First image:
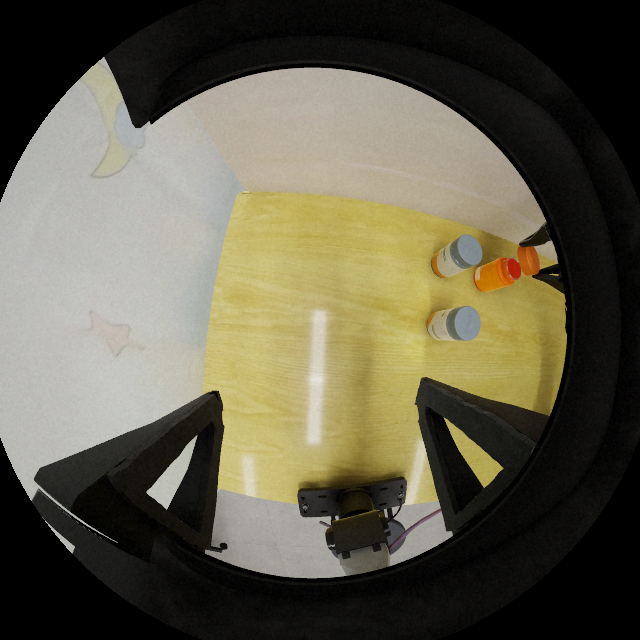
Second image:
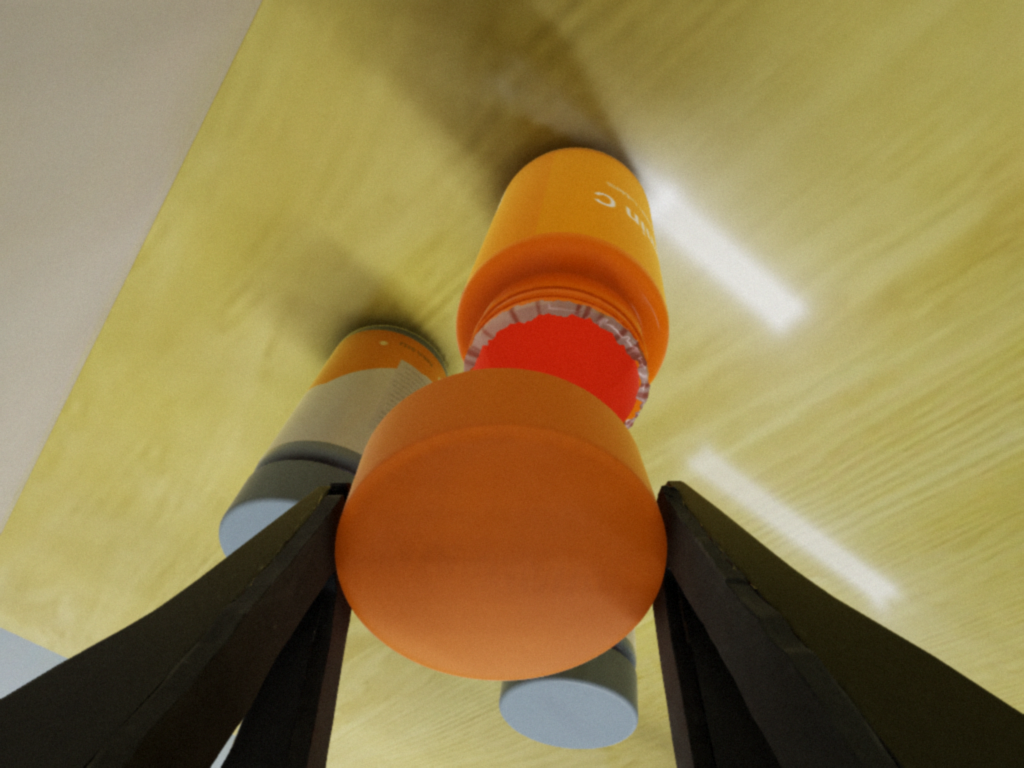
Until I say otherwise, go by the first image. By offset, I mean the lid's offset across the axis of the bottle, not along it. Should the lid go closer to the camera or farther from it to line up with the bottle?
Farther

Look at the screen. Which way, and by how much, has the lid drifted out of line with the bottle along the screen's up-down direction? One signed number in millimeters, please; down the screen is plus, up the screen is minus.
-6.4 mm

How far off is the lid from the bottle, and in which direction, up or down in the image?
6.4 mm up

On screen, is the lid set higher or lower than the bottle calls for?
higher

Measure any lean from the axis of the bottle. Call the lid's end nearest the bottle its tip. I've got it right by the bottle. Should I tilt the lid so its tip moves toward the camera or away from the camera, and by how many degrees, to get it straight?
Tip away from the camera, 11.3°

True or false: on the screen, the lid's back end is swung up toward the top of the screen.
False

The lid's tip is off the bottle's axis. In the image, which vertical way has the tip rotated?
Up
